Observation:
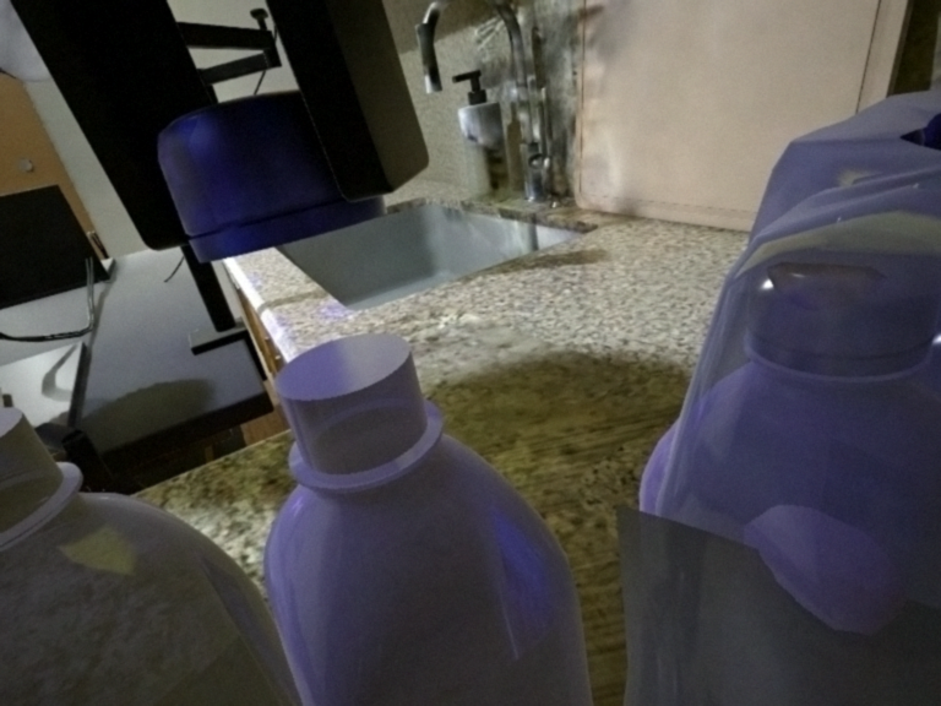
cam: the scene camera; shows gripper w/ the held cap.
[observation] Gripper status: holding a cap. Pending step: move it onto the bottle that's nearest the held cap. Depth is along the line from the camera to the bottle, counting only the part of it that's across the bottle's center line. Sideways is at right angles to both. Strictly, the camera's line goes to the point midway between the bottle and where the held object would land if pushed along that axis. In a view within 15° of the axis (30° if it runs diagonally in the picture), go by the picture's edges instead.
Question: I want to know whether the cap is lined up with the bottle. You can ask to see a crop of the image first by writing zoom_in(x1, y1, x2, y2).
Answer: zoom_in(60, 10, 540, 490)
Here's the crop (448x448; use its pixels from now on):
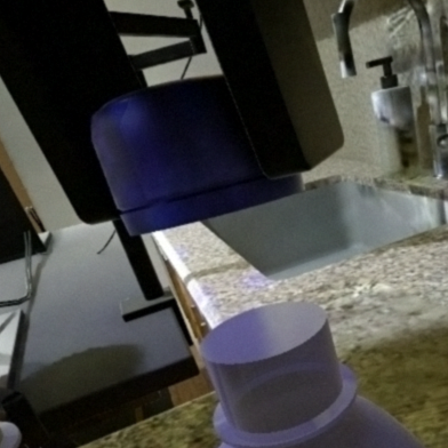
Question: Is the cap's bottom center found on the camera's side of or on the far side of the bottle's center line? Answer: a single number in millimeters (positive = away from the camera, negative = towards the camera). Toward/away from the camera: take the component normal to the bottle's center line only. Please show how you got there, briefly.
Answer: Bottom at (221, 210), bottle at (263, 328)
Gap along the axis ≈ 25.1 mm
Pushed straight on, it lands at (261, 334)
Its miss has a component of 4.6 px towards the camera
Scale that way ≈ 2.03 px/mm
Offset = 4.6 / 2.03 = 2.3 mm
Answer: -2.3
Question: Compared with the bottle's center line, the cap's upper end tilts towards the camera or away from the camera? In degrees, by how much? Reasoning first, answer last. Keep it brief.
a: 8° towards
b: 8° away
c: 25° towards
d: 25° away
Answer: If it were straight, the cap would be seen about 80° from end-on
It's seen about 88° from end-on
Its upper end leans 88 - 80 = 8° away from the camera, so its bottom points towards the camera
Answer: b
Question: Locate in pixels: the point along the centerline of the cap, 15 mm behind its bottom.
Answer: (190, 121)
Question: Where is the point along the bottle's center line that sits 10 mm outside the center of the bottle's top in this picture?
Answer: (249, 283)
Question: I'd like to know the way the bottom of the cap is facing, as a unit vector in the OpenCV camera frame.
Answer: [0.23, 0.92, 0.32]
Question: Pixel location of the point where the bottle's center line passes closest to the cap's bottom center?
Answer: (224, 207)
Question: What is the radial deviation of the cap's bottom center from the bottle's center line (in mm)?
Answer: 2.4 mm
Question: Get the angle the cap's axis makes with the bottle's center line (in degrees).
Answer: 8°
